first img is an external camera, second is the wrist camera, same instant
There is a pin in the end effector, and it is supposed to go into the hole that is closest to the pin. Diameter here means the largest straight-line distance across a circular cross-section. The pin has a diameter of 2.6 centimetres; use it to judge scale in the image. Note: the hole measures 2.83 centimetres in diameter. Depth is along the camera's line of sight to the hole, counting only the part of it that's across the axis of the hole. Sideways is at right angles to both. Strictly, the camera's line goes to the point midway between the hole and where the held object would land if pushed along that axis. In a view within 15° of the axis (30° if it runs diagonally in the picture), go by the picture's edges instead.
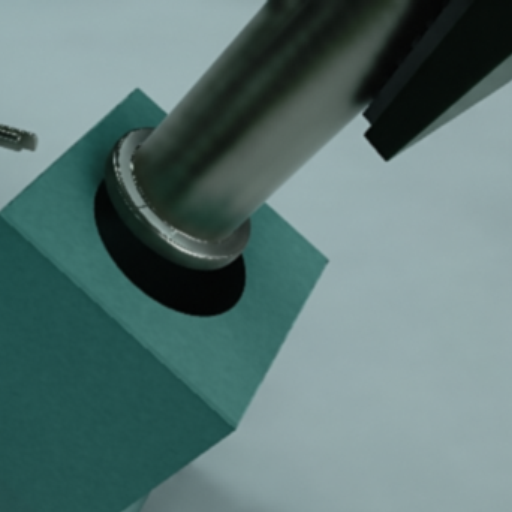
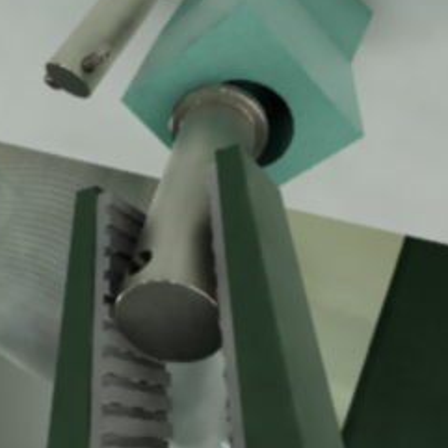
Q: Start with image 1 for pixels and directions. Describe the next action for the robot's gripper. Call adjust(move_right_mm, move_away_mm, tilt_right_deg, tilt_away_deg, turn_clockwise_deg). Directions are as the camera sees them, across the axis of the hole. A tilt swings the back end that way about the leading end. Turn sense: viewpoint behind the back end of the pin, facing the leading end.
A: adjust(3.8, -4.3, 0, -1, 0)
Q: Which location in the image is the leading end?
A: [172, 203]
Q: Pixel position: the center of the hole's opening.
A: [171, 238]
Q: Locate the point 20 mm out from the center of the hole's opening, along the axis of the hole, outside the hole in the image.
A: [251, 159]
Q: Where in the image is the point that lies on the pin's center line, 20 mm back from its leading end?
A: [251, 121]
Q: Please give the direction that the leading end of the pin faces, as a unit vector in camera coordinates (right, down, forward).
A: [-0.48, 0.55, 0.68]
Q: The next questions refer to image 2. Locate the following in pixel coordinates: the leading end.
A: [219, 125]
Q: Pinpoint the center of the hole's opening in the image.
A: [240, 126]
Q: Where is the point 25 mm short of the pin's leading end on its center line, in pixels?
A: [205, 180]
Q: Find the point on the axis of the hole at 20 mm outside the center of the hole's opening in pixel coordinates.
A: [233, 169]
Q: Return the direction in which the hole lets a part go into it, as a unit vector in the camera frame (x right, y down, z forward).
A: [0.17, -0.46, 0.87]
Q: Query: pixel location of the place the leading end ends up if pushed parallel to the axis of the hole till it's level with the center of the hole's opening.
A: [220, 122]
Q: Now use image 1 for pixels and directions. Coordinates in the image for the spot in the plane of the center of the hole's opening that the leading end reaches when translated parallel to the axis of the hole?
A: [165, 210]
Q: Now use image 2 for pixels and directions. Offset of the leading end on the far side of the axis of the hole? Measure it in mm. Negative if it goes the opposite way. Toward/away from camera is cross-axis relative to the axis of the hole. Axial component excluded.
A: 0
